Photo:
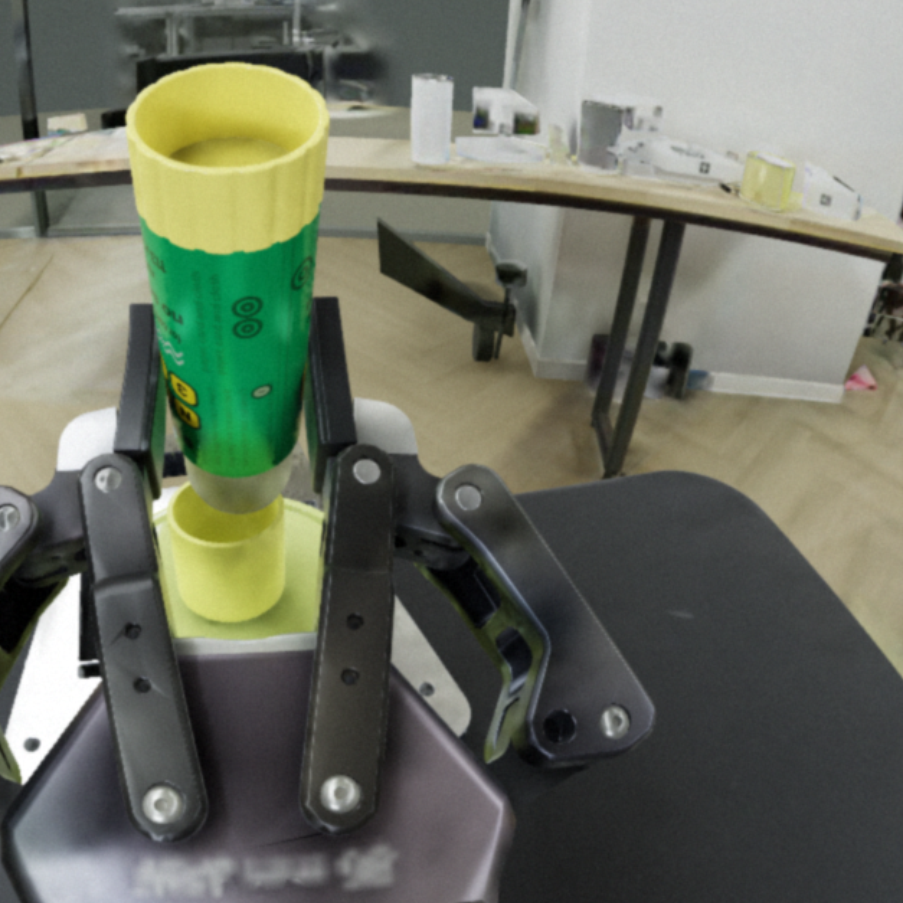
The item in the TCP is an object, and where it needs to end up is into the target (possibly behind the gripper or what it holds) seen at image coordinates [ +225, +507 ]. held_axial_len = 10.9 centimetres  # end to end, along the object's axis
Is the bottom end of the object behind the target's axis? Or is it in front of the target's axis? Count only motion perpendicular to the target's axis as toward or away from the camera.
Behind
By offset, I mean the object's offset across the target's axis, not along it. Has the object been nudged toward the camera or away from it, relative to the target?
Away from it
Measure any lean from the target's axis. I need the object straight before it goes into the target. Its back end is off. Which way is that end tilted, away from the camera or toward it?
Toward the camera.
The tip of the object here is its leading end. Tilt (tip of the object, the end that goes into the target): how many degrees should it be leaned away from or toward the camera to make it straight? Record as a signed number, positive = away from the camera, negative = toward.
-23°
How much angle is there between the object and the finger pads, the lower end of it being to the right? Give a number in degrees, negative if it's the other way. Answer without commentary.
0
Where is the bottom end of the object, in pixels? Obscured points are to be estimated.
(239, 473)
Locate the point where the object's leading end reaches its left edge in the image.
(191, 476)
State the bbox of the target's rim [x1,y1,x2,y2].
[173, 474, 278, 543]
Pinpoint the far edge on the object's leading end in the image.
(236, 432)
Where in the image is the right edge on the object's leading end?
(286, 469)
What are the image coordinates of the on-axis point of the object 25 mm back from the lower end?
(236, 421)
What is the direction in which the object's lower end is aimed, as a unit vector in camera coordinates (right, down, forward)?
[-0.04, 0.50, 0.86]
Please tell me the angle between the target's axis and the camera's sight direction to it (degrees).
50
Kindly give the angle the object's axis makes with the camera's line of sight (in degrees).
29
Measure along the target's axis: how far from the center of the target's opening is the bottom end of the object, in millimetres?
7 mm
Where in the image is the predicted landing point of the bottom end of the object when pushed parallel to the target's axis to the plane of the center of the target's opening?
(240, 492)
